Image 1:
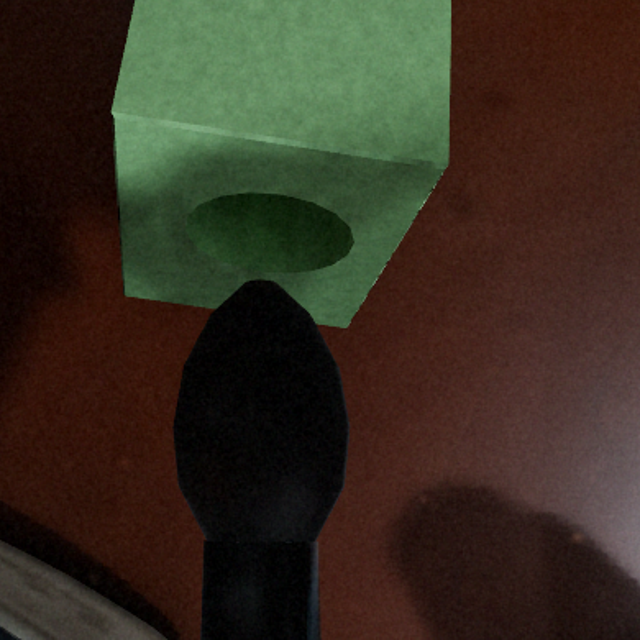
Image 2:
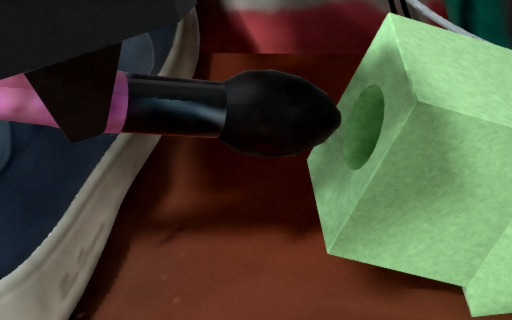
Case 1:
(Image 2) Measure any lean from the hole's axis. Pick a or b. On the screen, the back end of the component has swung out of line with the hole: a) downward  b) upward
a
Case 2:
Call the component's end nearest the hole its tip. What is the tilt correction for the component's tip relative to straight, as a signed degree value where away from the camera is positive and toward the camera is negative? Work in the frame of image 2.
-2°
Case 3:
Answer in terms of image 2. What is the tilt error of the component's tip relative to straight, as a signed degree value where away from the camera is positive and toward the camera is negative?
+2°
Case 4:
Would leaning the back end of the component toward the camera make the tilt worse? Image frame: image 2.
Yes
